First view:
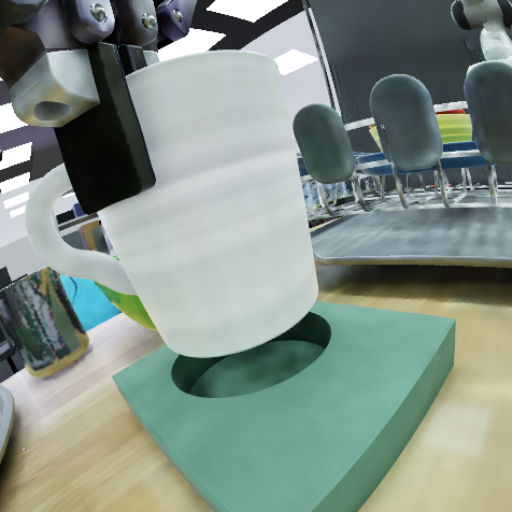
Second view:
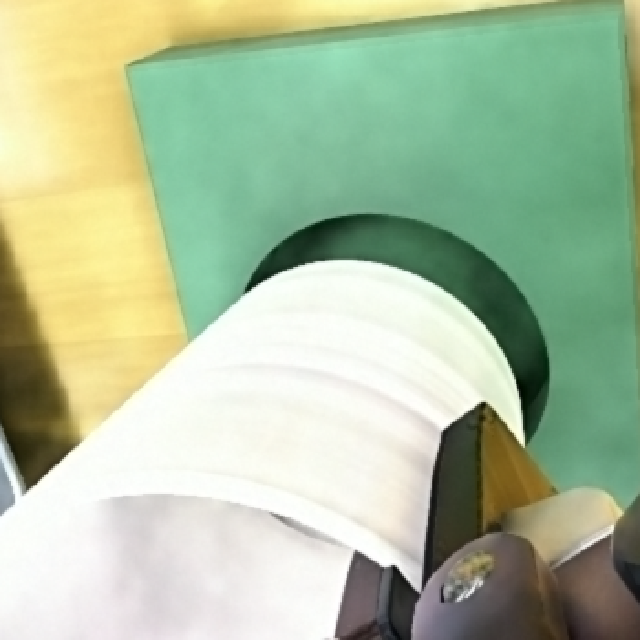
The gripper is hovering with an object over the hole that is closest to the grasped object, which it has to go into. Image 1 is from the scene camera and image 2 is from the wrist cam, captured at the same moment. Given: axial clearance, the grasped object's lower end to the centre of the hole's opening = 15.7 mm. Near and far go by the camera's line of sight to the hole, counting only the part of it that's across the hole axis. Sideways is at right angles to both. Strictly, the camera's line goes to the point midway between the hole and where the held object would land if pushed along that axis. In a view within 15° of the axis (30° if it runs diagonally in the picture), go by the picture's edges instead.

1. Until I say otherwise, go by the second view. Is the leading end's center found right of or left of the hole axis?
left

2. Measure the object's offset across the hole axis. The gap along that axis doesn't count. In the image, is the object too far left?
Yes

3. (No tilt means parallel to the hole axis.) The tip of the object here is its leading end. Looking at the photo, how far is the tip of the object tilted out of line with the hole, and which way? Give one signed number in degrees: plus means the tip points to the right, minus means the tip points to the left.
-2°

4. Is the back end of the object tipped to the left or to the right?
right

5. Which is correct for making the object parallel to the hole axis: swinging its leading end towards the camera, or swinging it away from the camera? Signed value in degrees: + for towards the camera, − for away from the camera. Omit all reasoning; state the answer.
7

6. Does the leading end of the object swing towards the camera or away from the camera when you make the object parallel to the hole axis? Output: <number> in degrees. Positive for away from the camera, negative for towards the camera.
-7

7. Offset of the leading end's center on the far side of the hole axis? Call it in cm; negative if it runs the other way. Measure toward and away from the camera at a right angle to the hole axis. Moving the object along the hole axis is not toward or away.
0.29

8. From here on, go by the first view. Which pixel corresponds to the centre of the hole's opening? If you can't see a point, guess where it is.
(248, 344)

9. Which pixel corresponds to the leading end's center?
(238, 307)

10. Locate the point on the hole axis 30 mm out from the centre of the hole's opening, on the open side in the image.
(226, 275)

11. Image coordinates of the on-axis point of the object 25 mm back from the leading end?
(218, 249)

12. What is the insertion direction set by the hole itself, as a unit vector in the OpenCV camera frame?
[0.23, 0.89, 0.39]

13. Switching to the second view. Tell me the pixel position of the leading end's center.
(356, 411)

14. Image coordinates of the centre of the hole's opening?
(385, 362)

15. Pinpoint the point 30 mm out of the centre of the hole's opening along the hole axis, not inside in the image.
(345, 446)

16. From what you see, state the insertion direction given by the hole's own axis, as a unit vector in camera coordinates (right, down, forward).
[0.29, -0.35, 0.89]

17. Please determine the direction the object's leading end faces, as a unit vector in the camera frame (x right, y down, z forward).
[0.21, -0.25, 0.95]

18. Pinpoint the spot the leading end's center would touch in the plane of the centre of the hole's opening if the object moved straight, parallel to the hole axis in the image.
(376, 370)

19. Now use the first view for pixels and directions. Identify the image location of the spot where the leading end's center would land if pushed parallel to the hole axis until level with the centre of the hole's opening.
(249, 341)

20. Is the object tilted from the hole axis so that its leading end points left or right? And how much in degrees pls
2° right

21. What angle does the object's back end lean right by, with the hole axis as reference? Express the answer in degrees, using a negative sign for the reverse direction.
-2
